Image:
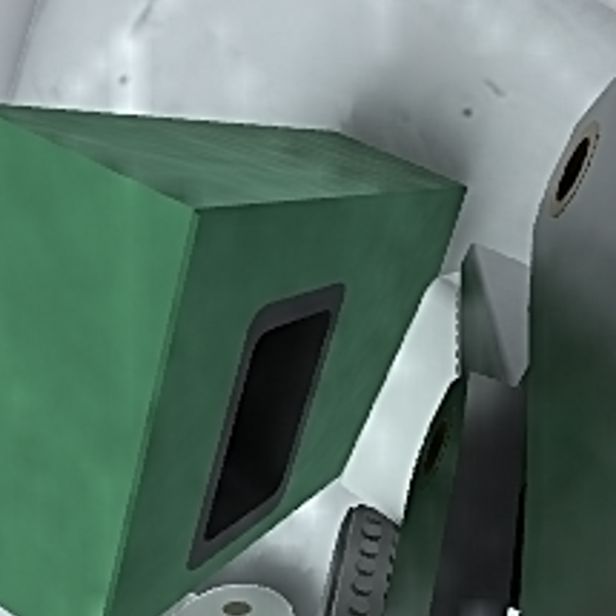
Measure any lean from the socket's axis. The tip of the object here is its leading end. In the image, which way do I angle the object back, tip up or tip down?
Tip down

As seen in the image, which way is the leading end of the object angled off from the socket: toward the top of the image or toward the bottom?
top

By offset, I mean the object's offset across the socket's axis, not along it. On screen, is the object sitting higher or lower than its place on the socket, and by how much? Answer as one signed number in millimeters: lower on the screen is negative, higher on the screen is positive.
+19 mm

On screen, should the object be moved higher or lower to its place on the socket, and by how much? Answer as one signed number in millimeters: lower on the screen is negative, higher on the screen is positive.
-19 mm

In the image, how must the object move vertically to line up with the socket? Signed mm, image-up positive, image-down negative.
-19 mm
